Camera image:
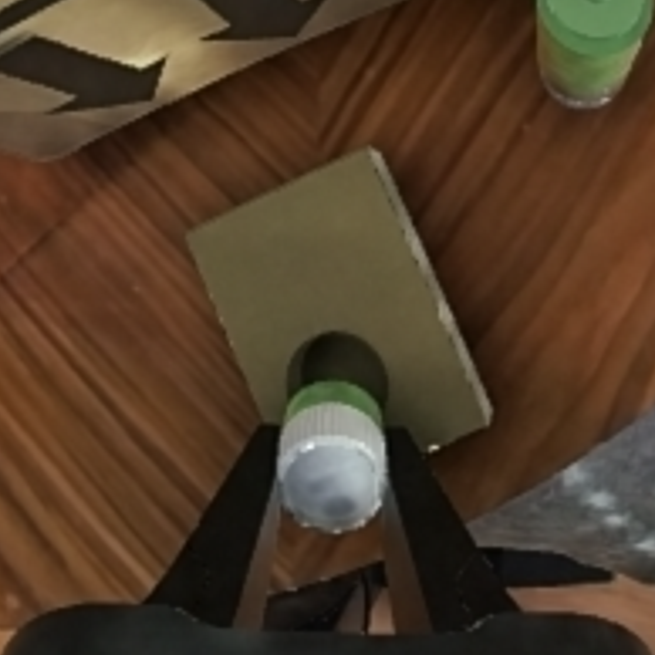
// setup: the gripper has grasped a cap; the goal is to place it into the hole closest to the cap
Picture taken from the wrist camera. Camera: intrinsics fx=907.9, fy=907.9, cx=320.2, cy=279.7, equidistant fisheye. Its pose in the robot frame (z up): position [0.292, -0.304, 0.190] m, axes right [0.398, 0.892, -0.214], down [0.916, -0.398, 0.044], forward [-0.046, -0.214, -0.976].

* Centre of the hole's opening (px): [336, 385]
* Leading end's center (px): [333, 424]
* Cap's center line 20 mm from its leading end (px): [332, 485]
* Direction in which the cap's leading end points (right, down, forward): [0.02, -0.39, 0.92]
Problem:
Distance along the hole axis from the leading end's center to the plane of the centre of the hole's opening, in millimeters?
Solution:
Unclear when looking along the axis: roughly 3 to 22 mm. A look from the side would help.
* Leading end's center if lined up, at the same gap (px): [330, 389]
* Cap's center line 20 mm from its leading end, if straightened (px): [309, 447]
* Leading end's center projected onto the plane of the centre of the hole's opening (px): [339, 418]
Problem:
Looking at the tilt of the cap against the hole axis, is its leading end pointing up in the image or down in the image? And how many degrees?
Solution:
Up, 20°
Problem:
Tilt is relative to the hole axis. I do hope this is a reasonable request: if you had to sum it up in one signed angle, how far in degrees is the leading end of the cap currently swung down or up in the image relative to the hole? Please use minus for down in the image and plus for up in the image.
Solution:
+20°
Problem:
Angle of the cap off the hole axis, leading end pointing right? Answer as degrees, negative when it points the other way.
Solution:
-10
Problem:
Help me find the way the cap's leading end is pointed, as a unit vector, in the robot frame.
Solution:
[-0.39, -0.02, -0.92]
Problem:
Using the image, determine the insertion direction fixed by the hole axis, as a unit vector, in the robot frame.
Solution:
[0.00, 0.00, -1.00]
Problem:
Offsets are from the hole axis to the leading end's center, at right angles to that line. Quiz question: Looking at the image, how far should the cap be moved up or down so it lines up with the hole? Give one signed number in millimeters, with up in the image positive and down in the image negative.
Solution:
+6.6 mm
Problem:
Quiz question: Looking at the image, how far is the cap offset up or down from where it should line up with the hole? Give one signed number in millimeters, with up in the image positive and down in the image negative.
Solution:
-6.6 mm
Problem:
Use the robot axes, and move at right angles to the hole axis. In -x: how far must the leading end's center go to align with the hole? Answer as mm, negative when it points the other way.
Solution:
6.2
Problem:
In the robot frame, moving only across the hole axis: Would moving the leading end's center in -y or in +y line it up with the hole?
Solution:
+y
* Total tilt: 23°
